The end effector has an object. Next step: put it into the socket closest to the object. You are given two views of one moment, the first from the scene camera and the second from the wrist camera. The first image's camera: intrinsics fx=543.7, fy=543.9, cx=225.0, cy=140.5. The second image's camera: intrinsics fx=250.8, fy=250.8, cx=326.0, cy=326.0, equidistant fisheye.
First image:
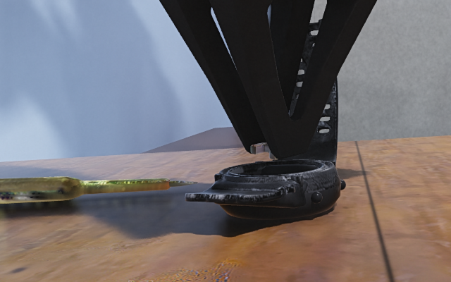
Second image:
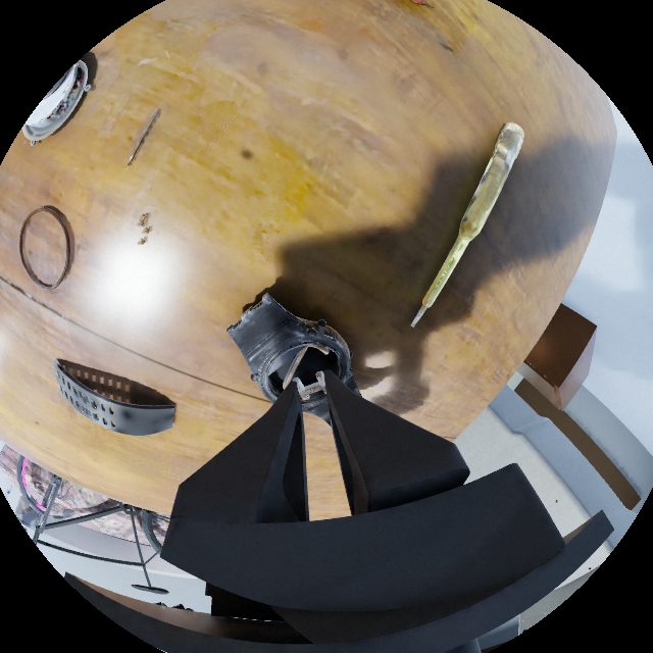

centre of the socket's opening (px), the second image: (306, 377)
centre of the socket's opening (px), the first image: (276, 167)
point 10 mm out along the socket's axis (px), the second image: (311, 391)
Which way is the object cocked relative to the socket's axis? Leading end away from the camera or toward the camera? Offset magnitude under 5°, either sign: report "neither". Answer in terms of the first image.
away
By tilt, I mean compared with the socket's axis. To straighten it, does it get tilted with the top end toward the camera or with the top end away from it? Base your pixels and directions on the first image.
Top away
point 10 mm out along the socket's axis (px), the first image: (274, 142)
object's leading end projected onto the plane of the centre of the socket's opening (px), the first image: (273, 167)
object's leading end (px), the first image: (273, 154)
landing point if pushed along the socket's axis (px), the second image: (309, 376)
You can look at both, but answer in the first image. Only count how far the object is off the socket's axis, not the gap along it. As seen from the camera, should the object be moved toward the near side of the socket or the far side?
near
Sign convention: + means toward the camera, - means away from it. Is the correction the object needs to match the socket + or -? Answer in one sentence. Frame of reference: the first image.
The correction is +.
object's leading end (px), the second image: (312, 383)
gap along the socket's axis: 5.3 mm
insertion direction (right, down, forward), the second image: [-0.28, -0.48, 0.83]
